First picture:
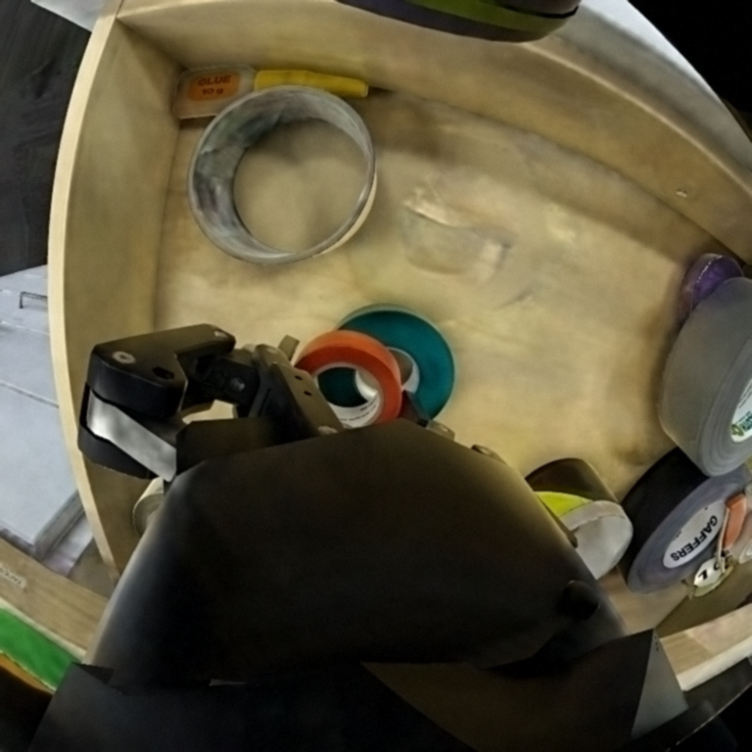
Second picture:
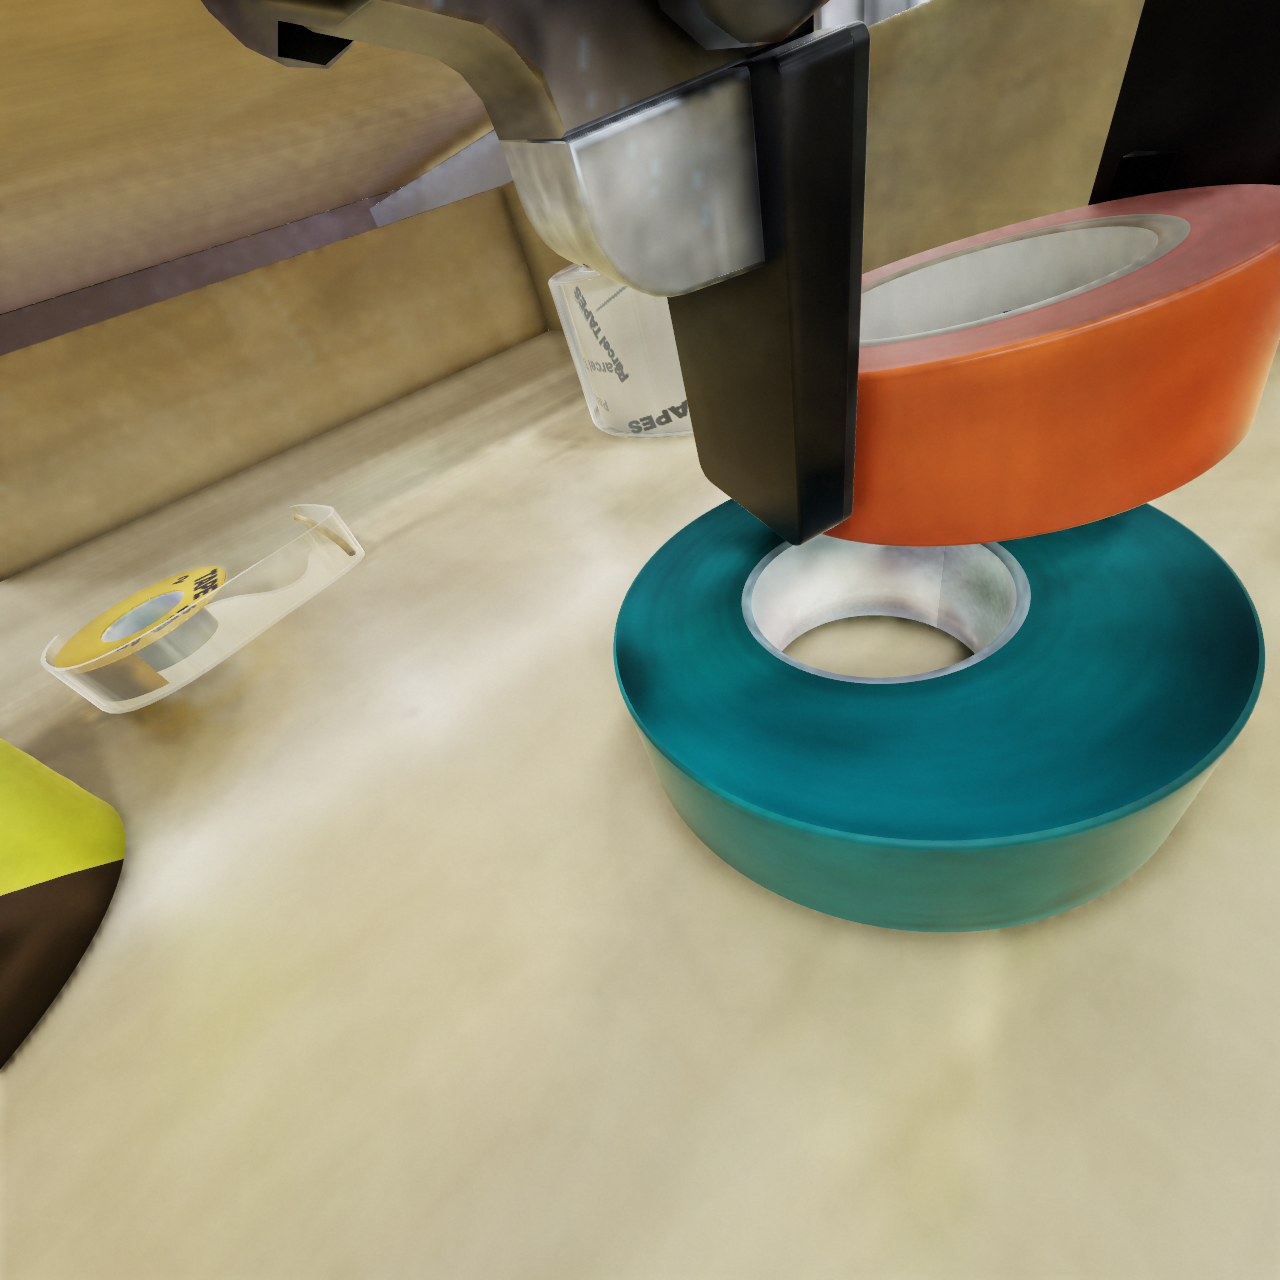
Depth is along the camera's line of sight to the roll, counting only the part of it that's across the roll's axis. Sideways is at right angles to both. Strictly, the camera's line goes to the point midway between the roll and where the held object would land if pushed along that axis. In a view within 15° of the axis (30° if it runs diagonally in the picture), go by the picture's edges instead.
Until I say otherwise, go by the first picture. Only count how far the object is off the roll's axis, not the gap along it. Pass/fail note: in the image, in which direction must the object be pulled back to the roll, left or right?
Right
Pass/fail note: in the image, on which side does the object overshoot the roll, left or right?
Left
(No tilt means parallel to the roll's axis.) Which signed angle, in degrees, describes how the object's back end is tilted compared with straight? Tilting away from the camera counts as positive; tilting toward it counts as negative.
+5.3°
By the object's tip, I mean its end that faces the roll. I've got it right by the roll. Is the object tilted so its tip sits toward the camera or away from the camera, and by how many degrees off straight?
Tip toward the camera, 5.3°
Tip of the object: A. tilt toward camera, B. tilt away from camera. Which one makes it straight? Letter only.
B
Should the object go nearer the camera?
No
